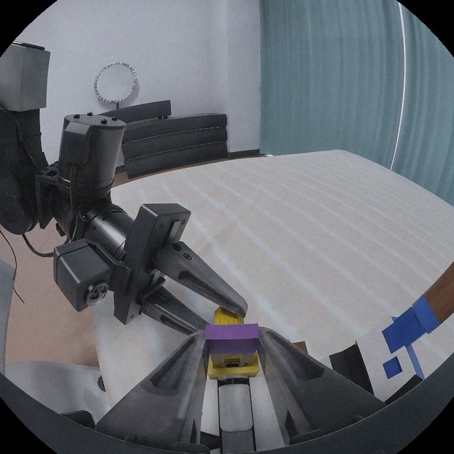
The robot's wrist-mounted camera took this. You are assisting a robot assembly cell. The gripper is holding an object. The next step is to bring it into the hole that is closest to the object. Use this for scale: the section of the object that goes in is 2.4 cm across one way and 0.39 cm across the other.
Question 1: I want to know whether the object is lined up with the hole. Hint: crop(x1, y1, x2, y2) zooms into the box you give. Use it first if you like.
crop(180, 320, 280, 420)
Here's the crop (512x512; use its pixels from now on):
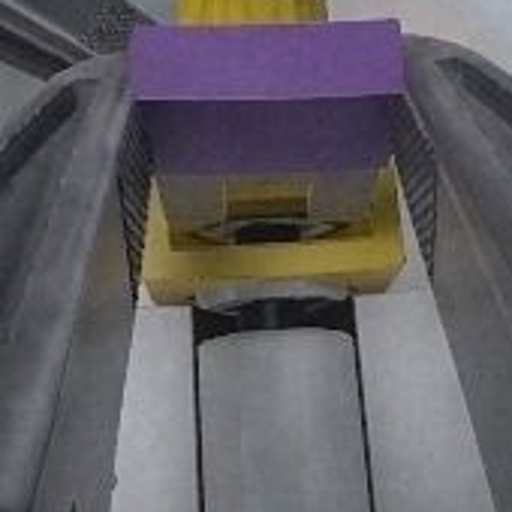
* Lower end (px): [267, 216]
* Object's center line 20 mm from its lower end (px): [267, 156]
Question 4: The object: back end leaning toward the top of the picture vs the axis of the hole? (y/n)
Yes
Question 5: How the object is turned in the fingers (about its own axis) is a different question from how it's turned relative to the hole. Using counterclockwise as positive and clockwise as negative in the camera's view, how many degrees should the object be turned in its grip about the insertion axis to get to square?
+2°
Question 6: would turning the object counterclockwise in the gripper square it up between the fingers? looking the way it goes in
yes
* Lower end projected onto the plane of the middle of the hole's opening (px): [266, 220]
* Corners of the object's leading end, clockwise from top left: [173, 206], [359, 202], [361, 221], [173, 226]
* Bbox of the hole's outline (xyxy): [169, 192, 374, 250]
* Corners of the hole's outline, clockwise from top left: [169, 203], [368, 192], [374, 238], [169, 250]
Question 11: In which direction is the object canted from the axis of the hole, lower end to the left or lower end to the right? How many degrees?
1° right
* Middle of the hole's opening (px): [270, 223]
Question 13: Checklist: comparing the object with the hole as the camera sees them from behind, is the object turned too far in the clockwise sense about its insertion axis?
Yes
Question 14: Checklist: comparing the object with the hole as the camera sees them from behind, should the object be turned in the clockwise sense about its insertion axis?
No
